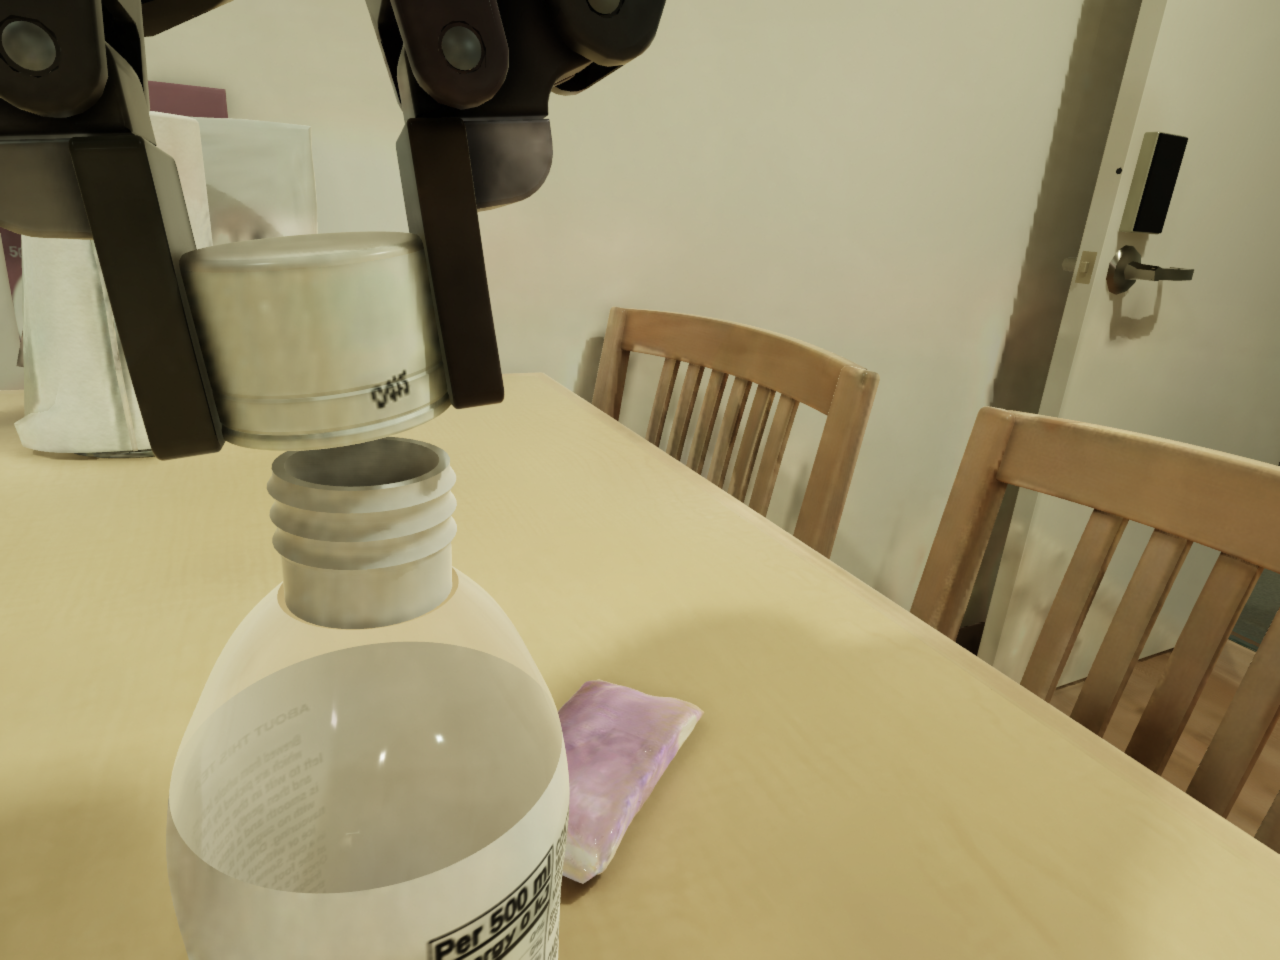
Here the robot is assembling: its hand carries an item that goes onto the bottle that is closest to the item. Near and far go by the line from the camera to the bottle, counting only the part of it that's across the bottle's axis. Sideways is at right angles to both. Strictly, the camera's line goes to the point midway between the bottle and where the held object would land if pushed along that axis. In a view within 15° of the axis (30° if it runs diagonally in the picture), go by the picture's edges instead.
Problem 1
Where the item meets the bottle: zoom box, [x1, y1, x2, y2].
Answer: [130, 210, 520, 600]
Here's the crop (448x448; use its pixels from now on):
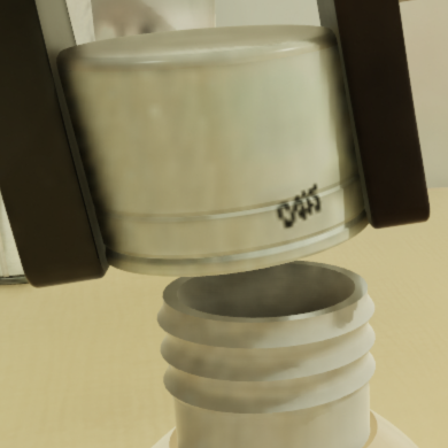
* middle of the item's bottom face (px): [242, 230]
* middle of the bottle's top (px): [268, 288]
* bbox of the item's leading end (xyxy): [102, 194, 371, 278]
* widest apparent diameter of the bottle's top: 207 px
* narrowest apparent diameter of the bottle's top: 63 px
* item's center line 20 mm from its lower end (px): [208, 68]
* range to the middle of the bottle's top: 12.2 cm
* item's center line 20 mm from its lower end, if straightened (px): [231, 67]
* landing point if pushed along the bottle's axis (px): [246, 288]
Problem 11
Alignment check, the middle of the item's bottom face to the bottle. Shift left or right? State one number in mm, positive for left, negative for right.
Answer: -2.7
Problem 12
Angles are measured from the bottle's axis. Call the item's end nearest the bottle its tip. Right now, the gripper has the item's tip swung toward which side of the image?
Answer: Right
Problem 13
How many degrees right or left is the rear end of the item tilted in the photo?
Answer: 7° left.
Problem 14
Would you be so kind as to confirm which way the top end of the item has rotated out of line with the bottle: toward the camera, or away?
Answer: Toward
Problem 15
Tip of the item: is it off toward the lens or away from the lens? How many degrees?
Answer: Away from the lens, 2°
